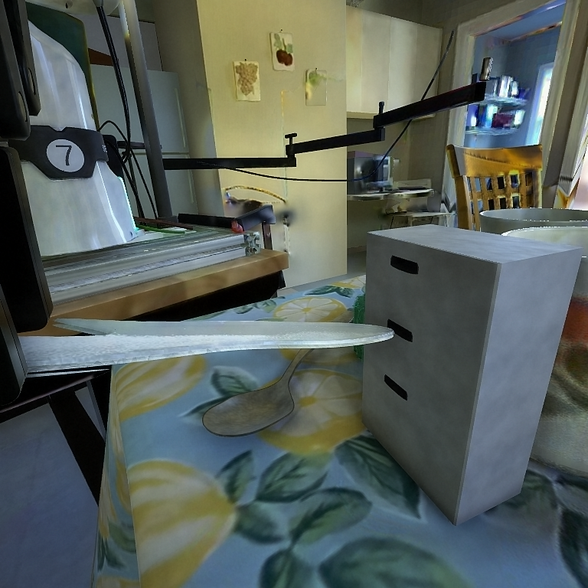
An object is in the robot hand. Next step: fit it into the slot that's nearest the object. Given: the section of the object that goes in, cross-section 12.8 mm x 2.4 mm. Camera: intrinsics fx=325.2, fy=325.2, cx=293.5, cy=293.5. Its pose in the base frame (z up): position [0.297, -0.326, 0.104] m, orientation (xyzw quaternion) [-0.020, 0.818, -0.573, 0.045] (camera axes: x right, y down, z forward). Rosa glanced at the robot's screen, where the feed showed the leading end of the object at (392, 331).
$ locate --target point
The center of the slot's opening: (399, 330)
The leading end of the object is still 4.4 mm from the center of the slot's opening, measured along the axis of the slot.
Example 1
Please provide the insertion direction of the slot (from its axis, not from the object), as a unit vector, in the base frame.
[-0.89, -0.45, 0.00]
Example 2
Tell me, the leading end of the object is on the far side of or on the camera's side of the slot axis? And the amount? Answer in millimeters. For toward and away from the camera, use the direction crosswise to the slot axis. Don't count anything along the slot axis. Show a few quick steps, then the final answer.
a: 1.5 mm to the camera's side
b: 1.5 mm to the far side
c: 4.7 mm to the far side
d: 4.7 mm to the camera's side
Leading end at (392, 331), slot at (399, 330)
Gap along the axis ≈ 4.4 mm
Pushed straight in, it lands at (401, 329)
Its miss has a component of 2.2 px towards the camera
Scale that way ≈ 1.45 px/mm
Offset = 2.2 / 1.45 = 1.5 mm
Answer: a
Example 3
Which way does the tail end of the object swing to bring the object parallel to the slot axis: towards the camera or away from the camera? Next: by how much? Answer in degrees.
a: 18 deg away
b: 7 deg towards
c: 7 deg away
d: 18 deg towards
a
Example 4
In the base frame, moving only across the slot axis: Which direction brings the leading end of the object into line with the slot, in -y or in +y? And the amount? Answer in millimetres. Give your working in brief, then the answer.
Move down in the image ≈ 0.3 mm, along [-0.24, 0.48, -0.85]
Move away from the camera ≈ 1.5 mm, along [0.38, -0.75, -0.53]
y: 0.3 × 0.48 + 1.5 × -0.75 = -1.0 mm
Answer: -y, 1.0 mm
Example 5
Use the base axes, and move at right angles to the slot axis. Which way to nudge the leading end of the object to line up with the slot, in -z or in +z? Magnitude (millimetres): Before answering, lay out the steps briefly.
Move down in the image ≈ 0.3 mm, along [-0.24, 0.48, -0.85]
Move away from the camera ≈ 1.5 mm, along [0.38, -0.75, -0.53]
z: 0.3 × -0.85 + 1.5 × -0.53 = -1.0 mm
Answer: -z, 1.0 mm
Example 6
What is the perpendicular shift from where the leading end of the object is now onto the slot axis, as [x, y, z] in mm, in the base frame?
[0.5, -1.0, -1.1]
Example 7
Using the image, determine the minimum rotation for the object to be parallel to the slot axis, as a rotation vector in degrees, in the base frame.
[-7, 14, -12]
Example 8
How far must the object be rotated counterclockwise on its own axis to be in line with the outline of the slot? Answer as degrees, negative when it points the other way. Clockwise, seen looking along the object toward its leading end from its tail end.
+7
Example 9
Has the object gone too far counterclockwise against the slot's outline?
No
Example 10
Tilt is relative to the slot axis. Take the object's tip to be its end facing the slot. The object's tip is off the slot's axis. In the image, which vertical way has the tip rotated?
Down
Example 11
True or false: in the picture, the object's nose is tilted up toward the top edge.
False
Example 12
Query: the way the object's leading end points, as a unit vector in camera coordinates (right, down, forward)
[0.81, 0.03, 0.58]
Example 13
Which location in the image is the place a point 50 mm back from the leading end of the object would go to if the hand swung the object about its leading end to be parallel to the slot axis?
(278, 360)
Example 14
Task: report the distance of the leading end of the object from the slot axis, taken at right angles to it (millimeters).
1.5 mm
